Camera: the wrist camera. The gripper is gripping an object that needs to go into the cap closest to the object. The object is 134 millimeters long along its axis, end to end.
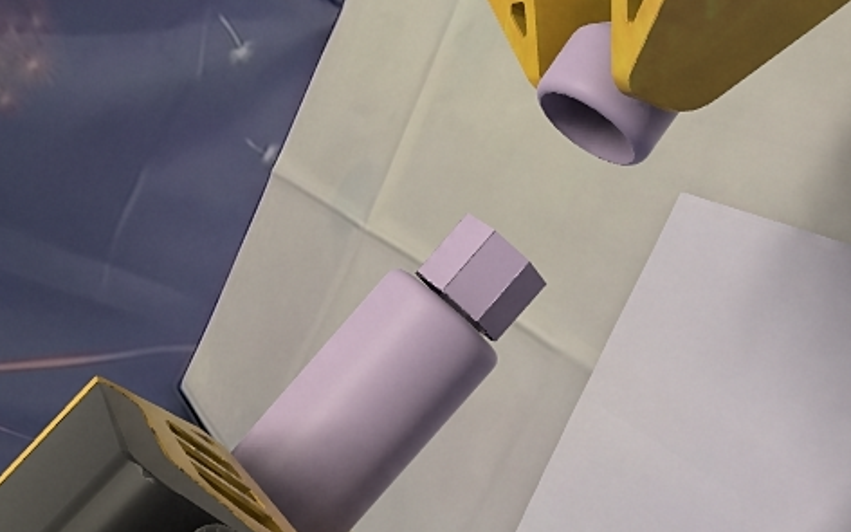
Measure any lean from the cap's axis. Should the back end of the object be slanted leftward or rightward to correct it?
It should be slanted rightward.
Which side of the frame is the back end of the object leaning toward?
Left
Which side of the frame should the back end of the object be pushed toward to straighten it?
Right
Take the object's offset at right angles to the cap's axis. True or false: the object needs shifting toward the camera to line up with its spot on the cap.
False
